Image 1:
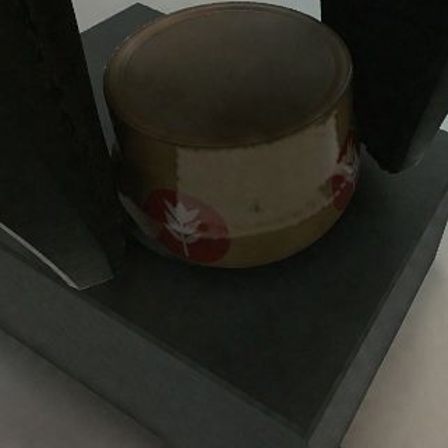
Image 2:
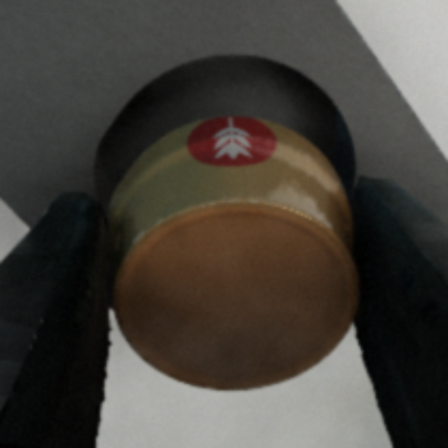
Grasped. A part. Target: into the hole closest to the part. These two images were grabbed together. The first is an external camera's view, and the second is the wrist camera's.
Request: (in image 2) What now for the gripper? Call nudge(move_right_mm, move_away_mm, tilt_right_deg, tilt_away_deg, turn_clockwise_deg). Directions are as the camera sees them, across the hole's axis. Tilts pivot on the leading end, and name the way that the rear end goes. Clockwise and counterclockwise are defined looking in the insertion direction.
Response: nudge(0.9, -5.2, 3, 1, 0)
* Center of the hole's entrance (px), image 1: (235, 163)
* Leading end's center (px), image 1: (244, 171)
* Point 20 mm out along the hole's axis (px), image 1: (231, 67)
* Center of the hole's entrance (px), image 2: (226, 179)
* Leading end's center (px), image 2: (228, 219)
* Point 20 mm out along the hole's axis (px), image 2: (242, 252)
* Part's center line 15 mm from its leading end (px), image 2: (234, 276)
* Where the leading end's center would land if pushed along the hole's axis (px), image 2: (226, 208)
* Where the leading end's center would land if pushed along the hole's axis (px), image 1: (245, 185)
